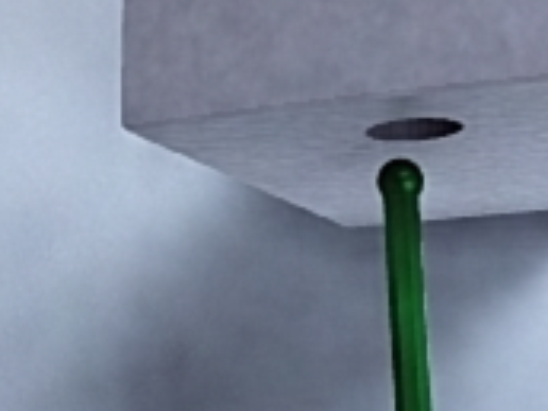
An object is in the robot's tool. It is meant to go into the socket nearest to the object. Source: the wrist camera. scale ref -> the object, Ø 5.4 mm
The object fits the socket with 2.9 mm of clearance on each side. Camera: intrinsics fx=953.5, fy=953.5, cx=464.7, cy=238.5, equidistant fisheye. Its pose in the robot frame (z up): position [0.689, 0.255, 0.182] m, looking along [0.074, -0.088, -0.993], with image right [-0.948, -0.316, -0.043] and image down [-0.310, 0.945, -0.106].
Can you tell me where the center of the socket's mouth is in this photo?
(414, 130)
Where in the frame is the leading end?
(399, 158)
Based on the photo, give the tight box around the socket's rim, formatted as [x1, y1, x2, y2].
[364, 118, 463, 141]
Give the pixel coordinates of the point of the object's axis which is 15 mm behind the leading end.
(406, 288)
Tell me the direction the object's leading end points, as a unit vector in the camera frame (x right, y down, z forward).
[-0.06, -0.99, 0.12]
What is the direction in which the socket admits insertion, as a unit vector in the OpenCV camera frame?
[-0.07, -0.99, 0.11]
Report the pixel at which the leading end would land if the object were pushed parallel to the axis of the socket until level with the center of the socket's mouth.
(398, 138)
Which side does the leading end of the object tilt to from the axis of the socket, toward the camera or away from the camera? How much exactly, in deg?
0 deg
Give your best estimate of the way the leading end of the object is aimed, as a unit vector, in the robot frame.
[0.38, -0.93, -0.01]
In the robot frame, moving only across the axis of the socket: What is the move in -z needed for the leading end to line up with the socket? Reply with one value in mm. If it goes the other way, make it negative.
-3.7
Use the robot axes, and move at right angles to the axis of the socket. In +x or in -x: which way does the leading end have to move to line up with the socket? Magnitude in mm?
-x, 2.1 mm
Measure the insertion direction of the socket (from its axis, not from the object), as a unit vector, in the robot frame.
[0.38, -0.92, 0.00]
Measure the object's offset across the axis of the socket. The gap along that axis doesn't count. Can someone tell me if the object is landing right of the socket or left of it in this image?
It's landing left of it.
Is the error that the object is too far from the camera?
Yes
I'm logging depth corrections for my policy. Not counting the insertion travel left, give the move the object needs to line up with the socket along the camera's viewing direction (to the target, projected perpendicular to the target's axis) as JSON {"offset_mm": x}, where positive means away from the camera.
{"offset_mm": -3.8}
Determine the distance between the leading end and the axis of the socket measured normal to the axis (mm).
4.3 mm
